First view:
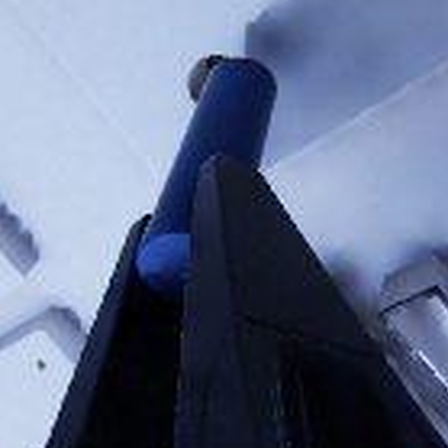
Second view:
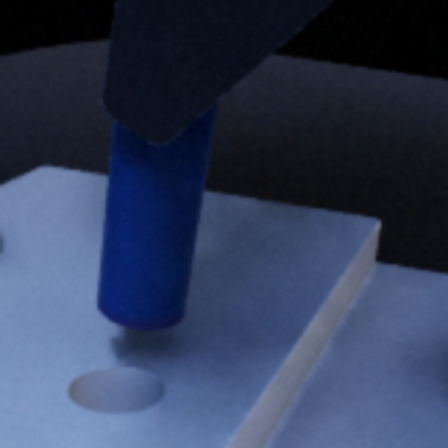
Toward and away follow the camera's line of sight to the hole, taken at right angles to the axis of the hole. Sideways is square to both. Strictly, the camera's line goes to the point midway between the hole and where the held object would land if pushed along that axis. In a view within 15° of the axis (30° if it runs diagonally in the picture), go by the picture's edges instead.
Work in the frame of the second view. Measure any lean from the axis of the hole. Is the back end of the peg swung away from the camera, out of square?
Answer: No
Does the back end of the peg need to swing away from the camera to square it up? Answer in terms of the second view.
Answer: Yes
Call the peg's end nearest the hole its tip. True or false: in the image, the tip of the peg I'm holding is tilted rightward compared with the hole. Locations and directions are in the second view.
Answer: False
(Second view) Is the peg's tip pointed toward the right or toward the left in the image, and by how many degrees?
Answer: Toward the left, 6°
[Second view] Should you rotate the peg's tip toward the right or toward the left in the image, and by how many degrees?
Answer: Toward the right, 6°
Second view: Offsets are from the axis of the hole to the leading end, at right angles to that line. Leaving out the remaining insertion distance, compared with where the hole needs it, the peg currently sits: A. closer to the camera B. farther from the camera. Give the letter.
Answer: B
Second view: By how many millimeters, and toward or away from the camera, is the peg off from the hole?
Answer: 9.9 mm away from the camera.
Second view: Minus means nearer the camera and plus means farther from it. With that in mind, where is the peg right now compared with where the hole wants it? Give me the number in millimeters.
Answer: +9.9 mm
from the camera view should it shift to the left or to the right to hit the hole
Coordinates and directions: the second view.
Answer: to the left
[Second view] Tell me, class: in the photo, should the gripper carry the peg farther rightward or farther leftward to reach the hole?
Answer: It should carry it farther leftward.
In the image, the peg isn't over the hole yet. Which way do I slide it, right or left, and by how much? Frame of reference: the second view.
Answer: Left, 4.5 mm
